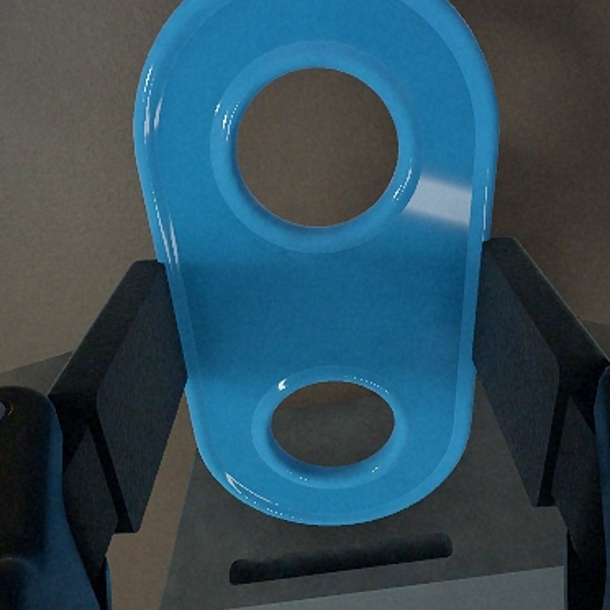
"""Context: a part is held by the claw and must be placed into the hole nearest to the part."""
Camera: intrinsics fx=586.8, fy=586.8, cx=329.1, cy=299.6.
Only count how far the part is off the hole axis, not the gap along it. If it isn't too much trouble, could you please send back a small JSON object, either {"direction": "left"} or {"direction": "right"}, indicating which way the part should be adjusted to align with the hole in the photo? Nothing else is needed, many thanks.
{"direction": "left"}
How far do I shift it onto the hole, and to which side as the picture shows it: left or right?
1.8 mm to the left
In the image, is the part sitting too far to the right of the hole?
Yes
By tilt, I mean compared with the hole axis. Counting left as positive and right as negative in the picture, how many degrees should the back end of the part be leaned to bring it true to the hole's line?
6.2°
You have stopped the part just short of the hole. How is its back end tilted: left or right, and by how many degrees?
Right, 6.2°
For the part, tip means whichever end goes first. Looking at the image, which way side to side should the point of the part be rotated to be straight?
Right
